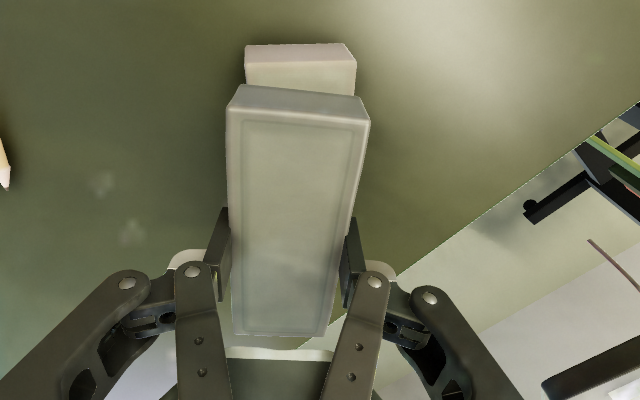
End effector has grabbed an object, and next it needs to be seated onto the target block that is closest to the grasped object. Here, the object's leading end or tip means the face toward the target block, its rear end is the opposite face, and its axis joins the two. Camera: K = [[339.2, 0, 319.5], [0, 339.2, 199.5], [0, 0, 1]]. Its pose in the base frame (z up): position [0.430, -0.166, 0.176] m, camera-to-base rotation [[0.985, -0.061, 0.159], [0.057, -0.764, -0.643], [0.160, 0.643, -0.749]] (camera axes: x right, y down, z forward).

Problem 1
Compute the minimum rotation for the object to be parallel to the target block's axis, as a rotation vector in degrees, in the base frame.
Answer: [6, 7, 0]

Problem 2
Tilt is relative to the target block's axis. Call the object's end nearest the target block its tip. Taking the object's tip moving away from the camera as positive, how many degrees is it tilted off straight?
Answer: 7.1°

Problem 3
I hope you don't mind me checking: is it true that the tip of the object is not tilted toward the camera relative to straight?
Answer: Yes

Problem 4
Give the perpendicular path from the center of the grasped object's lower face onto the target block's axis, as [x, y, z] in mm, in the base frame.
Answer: [9.3, 6.7, 0.0]

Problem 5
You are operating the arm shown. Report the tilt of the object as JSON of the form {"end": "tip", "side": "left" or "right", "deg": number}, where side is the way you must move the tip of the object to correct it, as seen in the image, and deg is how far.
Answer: {"end": "tip", "side": "left", "deg": 6.3}

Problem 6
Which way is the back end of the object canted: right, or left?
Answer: It's canted left.

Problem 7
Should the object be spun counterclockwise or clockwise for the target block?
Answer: Counterclockwise

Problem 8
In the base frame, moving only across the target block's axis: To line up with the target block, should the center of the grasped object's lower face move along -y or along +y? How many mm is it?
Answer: +y, 7 mm

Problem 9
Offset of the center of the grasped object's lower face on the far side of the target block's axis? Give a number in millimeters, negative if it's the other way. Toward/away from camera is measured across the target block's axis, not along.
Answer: 5

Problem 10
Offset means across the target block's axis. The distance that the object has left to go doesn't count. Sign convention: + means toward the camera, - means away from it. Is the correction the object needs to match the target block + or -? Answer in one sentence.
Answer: The correction is +.

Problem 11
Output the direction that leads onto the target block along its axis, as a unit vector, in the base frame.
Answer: [0.00, 0.00, -1.00]

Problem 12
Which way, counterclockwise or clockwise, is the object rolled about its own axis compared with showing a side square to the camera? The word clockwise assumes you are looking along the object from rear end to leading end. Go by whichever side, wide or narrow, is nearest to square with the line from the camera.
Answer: clockwise
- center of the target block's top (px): [303, 178]
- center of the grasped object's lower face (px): [289, 212]
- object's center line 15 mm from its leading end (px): [288, 231]
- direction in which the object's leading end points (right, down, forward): [-0.04, -0.56, 0.83]
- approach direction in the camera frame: [-0.16, -0.64, 0.75]
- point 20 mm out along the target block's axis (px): [308, 202]
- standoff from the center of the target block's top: 19 mm
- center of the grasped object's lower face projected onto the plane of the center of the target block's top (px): [286, 189]
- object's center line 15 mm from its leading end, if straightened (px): [292, 233]
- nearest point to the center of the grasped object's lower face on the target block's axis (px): [308, 201]
